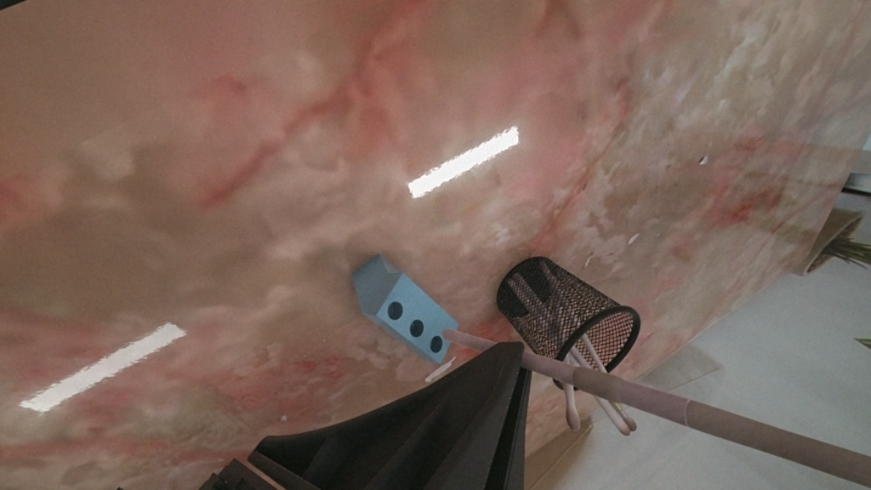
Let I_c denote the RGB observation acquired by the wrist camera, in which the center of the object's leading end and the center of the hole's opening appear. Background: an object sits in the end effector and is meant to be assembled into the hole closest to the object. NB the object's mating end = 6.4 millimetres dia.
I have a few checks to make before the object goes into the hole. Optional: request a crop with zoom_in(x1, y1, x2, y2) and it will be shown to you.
zoom_in(390, 270, 520, 400)
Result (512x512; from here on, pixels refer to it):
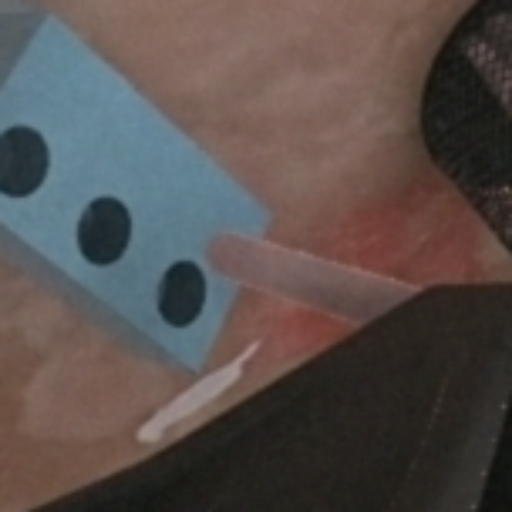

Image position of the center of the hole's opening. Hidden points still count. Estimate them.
(104, 230)

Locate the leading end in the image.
(214, 250)

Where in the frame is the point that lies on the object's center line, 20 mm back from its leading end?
(306, 280)

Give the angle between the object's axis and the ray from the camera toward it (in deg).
39°

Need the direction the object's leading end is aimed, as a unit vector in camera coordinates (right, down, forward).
[-0.58, 0.05, 0.82]

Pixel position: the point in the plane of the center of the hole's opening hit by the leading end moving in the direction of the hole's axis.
(84, 227)

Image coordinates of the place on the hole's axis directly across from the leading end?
(235, 254)

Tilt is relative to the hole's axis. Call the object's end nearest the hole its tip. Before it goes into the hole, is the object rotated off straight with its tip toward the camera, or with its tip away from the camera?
It's rotated with its tip away from the camera.

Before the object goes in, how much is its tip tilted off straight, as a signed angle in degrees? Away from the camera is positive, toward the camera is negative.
+4°

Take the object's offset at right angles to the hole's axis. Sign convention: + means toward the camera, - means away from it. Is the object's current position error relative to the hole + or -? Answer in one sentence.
The error is +.

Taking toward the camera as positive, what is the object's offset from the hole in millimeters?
4.4 mm

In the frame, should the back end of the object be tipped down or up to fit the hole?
up
